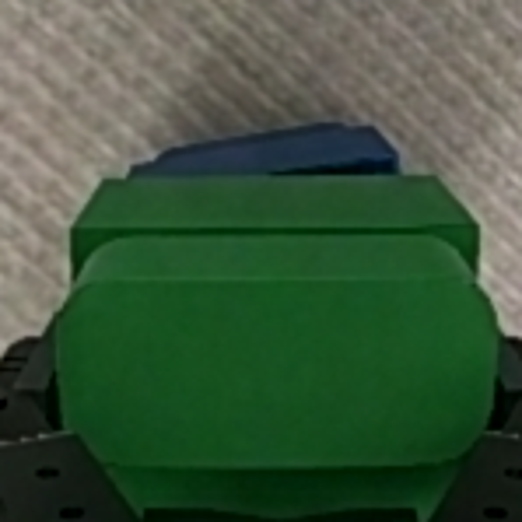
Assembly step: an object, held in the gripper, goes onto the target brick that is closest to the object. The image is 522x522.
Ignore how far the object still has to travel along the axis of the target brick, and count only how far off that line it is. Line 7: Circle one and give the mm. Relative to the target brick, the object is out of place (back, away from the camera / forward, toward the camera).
Forward, toward the camera, 6.4 mm

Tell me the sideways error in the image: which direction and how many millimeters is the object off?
Left, 2.5 mm

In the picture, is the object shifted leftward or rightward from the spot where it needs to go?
It's shifted leftward.

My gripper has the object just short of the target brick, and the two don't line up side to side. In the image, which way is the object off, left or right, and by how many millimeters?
Left, 2.5 mm

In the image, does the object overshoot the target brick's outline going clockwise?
Yes.
